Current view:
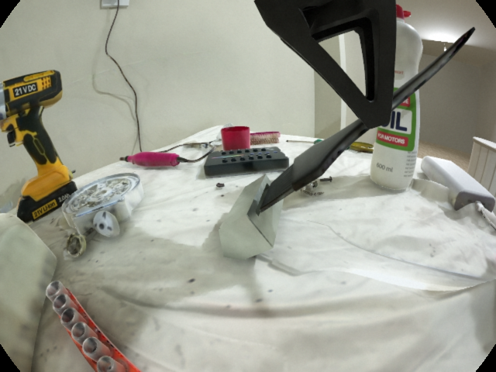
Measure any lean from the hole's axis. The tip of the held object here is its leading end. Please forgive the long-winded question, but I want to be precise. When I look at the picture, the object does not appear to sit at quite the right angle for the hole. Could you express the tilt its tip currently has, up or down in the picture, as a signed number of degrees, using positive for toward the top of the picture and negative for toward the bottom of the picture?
-5°

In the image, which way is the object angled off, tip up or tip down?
Tip down

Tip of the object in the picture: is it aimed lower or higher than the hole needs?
lower

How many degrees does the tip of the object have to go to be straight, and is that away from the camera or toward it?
4°, toward the camera

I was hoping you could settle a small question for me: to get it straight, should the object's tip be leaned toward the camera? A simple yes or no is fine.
Yes

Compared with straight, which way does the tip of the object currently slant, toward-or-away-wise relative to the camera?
Away from the camera
